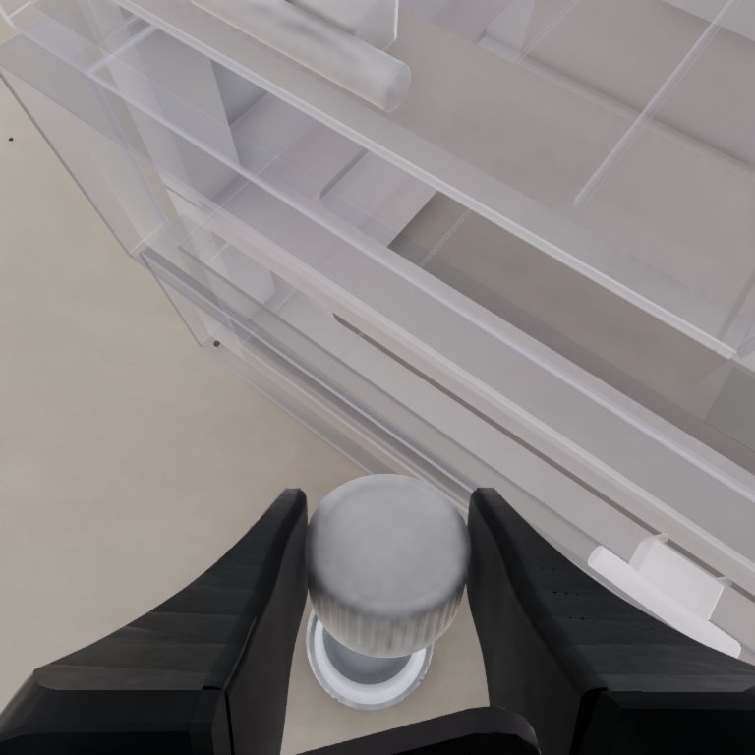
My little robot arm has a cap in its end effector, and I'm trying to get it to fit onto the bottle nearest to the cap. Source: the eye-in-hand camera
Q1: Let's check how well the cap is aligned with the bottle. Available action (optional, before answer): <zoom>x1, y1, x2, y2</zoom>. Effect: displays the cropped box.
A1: <zoom>170, 375, 550, 755</zoom>
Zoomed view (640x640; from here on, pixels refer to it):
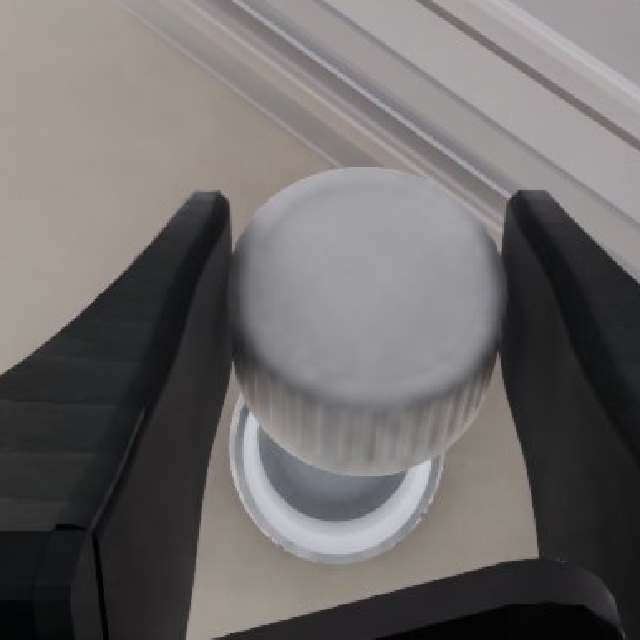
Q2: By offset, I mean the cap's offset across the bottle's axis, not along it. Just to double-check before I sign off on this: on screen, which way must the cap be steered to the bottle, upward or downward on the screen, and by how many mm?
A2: Downward, 13.1 mm
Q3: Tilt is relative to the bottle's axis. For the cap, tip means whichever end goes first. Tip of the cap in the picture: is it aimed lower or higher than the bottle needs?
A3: lower
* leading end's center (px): (362, 346)
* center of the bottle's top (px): (337, 445)
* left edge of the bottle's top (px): (234, 445)
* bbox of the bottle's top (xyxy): [234, 335, 441, 565]
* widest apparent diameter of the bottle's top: 230 px
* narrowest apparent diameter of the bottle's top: 206 px
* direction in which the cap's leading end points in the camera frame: [-0.03, 0.76, 0.65]
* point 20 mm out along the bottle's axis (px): (338, 452)
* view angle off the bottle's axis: 2°
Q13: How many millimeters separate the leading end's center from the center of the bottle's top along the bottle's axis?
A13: Hard to tell from nearly end-on: roughly 3 to 19 mm. A look from the side would settle it.
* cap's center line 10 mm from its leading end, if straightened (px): (365, 341)
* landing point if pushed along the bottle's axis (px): (359, 351)
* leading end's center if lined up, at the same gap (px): (338, 450)
